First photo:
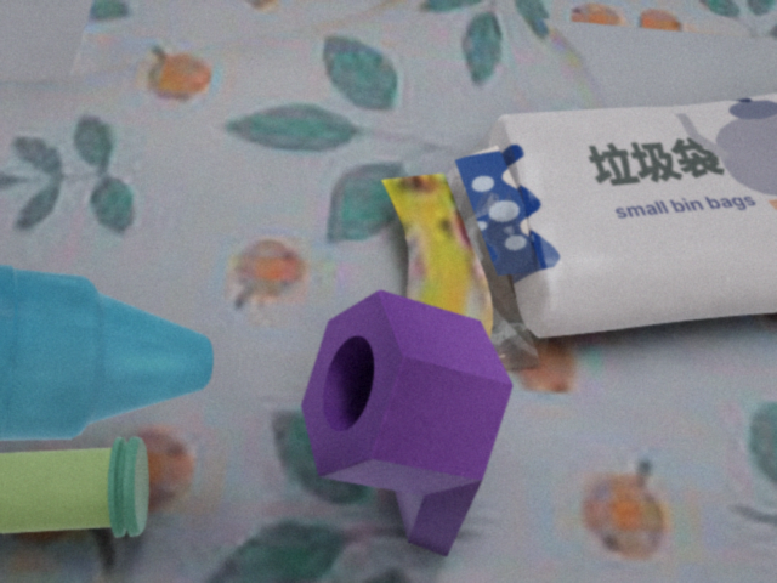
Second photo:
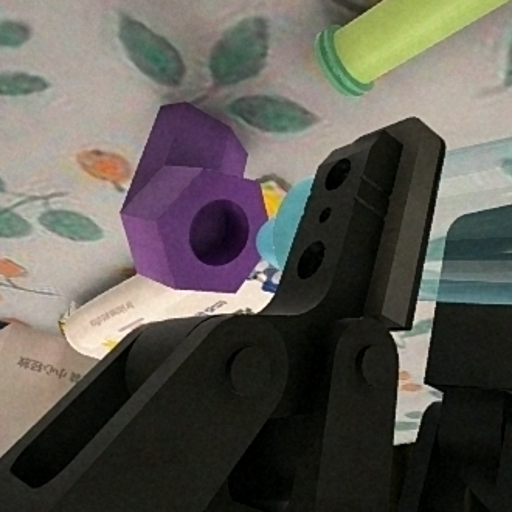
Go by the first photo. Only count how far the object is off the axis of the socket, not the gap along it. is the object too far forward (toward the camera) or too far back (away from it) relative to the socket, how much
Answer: too far forward, 2 mm

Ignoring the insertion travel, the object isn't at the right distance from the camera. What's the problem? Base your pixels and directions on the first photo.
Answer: It's too close to the camera.

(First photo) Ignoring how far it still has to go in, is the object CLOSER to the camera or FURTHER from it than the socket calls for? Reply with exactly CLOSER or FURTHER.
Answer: CLOSER

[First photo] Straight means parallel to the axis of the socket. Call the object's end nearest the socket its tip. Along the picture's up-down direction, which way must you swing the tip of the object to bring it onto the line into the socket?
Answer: Downward

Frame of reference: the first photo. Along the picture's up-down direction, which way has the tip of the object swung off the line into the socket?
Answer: Upward

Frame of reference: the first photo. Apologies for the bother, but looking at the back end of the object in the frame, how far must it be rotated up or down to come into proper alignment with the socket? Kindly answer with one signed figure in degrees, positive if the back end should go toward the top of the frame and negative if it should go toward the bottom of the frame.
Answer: +10.2°

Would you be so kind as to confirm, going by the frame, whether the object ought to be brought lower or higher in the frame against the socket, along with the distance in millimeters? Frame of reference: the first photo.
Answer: Higher, 3 mm

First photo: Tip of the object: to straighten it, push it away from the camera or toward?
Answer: Away

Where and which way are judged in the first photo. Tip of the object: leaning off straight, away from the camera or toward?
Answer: Toward
